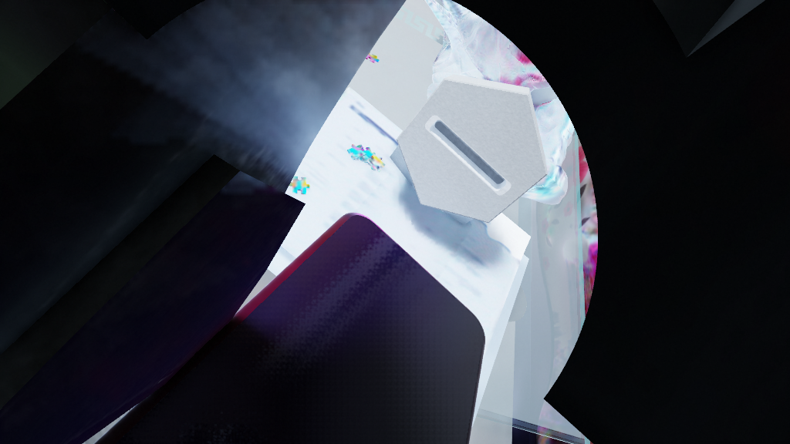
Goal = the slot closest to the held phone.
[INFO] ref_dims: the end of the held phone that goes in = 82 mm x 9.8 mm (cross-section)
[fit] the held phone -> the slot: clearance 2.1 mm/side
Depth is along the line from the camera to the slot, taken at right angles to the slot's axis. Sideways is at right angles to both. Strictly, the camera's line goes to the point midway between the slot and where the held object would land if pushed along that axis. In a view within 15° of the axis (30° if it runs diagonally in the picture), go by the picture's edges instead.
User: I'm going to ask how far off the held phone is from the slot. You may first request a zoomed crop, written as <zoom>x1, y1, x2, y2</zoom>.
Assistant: <zoom>230, 14, 660, 444</zoom>
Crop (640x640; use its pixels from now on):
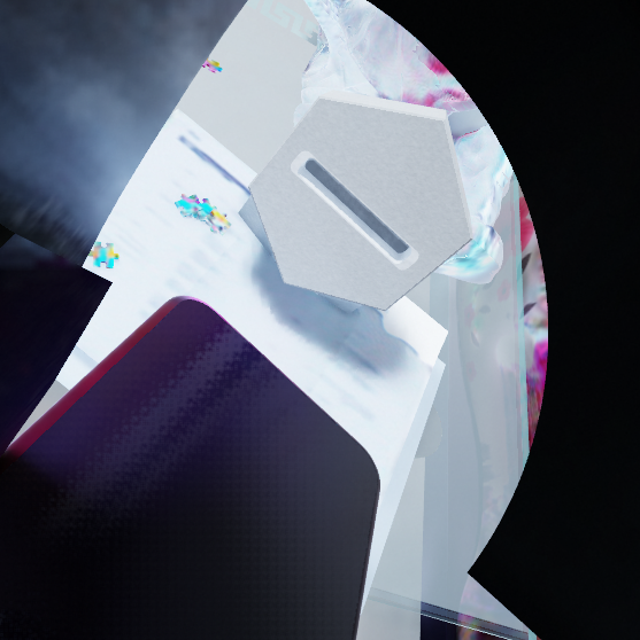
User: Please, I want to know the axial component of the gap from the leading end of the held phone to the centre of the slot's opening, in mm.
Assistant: 186.5
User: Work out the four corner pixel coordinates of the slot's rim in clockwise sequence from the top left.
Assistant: (310, 154), (414, 251), (397, 266), (295, 172)
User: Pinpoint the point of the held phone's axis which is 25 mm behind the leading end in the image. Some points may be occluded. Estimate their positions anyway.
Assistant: (253, 435)
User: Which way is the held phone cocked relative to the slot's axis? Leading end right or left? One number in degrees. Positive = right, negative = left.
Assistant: 0
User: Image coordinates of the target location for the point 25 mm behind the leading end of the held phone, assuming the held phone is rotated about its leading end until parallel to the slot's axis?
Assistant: (254, 435)
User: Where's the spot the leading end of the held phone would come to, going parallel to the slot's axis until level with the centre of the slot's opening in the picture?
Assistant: (365, 210)
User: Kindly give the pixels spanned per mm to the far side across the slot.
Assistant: 1.6
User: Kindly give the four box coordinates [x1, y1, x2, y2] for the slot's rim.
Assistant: [295, 154, 414, 266]
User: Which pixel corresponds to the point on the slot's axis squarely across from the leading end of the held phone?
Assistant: (260, 381)
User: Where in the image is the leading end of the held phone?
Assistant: (280, 382)
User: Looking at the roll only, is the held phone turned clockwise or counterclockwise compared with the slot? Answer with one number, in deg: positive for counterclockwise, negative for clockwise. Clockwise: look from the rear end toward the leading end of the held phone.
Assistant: -1
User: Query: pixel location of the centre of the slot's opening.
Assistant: (354, 211)
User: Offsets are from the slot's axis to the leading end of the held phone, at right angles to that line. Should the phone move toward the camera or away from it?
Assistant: away
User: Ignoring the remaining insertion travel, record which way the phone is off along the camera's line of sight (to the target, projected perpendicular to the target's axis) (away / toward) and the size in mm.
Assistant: Toward, 3.6 mm
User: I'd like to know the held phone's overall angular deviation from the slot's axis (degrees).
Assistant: 0
